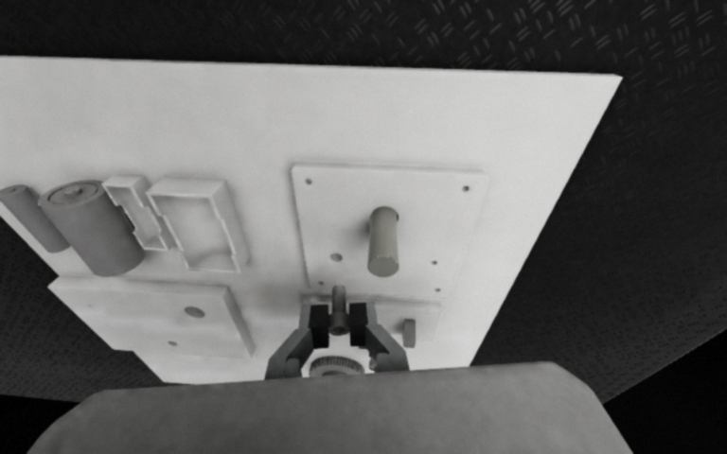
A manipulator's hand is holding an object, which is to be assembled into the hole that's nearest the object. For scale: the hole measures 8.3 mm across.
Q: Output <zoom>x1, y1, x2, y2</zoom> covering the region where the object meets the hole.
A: <zoom>280, 240, 410, 370</zoom>
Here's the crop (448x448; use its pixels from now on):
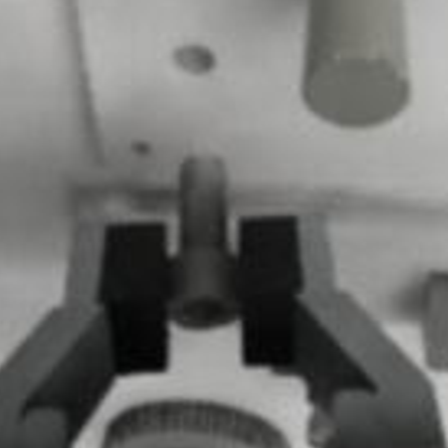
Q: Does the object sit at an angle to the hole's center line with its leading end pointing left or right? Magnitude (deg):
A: 8.0° left
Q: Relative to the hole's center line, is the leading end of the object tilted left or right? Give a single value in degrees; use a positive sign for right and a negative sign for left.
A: -8.0
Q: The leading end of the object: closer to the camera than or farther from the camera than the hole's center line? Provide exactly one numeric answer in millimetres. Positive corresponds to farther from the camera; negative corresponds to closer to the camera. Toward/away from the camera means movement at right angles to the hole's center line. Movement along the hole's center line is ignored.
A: -2.7
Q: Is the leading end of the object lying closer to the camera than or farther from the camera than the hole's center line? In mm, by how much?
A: 2.7 mm closer
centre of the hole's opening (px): [193, 60]
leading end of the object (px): [203, 167]
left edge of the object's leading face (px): [180, 166]
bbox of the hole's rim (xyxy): [173, 45, 214, 74]
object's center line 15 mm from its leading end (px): [203, 239]
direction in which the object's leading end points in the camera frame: [-0.07, -0.66, 0.75]
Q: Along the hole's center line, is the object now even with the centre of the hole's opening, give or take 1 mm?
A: no
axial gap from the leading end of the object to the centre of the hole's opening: 28.9 mm
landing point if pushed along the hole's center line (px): [221, 55]
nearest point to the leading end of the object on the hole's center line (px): [172, 171]
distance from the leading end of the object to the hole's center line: 6.1 mm
